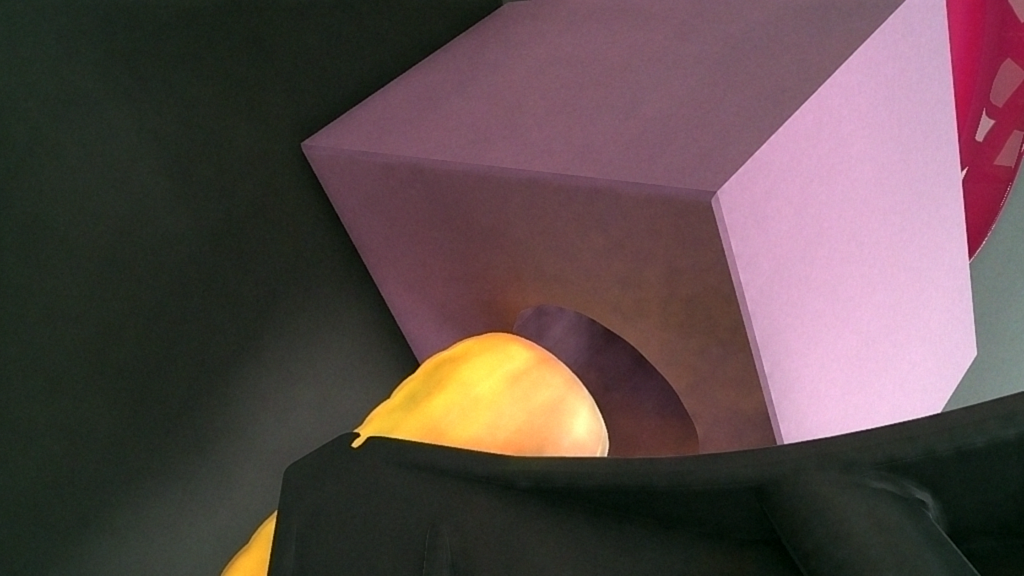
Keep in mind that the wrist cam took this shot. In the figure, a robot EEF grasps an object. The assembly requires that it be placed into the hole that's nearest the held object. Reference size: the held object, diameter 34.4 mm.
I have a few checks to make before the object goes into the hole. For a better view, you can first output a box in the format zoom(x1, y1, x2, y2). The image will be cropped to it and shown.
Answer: zoom(420, 106, 890, 576)
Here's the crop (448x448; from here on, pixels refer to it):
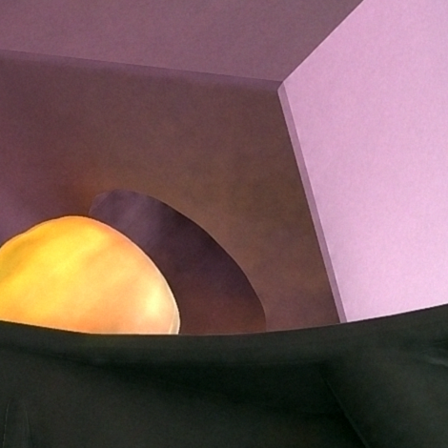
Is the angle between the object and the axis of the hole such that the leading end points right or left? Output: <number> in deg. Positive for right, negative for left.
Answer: +1
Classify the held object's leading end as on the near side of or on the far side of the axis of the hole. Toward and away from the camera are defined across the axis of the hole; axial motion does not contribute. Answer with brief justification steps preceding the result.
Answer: Leading end at [139, 252], hole at [171, 276]
Gap along the axis ≈ 2.0 mm
Pushed straight in, it lands at [146, 245]
Its miss has a component of 4.7 px to the near side
Scale that way ≈ 2.67 px/mm
Offset = 4.7 / 2.67 = 1.8 mm
Answer: Near side
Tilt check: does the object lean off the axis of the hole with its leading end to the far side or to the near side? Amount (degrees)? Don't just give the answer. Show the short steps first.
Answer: If it were straight, the object would be seen about 64° from end-on
It's seen about 76° from end-on
Its tail end leans 76 - 64 = 12° to the far side, so its leading end points to the near side
Answer: Near side, 12 degrees
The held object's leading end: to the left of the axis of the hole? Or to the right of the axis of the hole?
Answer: Left
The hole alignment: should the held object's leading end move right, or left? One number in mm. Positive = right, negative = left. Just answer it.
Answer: +6.7
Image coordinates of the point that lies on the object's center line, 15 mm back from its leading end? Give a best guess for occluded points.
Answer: [76, 316]
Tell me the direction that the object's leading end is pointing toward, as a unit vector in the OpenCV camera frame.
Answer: [0.69, -0.67, 0.26]
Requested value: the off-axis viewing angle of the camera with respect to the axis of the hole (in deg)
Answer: 63 degrees
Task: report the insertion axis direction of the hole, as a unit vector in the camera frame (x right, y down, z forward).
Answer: [0.65, -0.60, 0.46]
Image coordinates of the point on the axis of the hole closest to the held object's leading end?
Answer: [164, 283]
